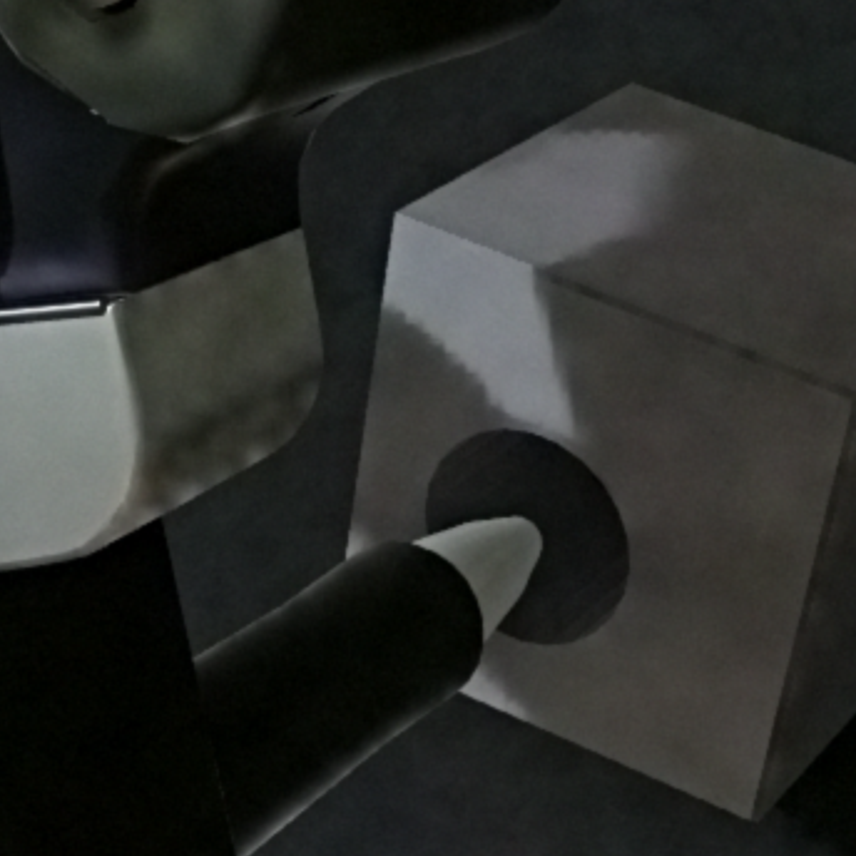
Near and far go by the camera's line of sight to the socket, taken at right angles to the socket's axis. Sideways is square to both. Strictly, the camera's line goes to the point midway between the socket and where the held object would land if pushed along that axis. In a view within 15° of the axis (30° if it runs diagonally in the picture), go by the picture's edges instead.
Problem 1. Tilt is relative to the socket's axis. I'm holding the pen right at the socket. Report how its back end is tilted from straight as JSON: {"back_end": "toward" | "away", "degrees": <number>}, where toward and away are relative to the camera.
{"back_end": "toward", "degrees": 7.0}
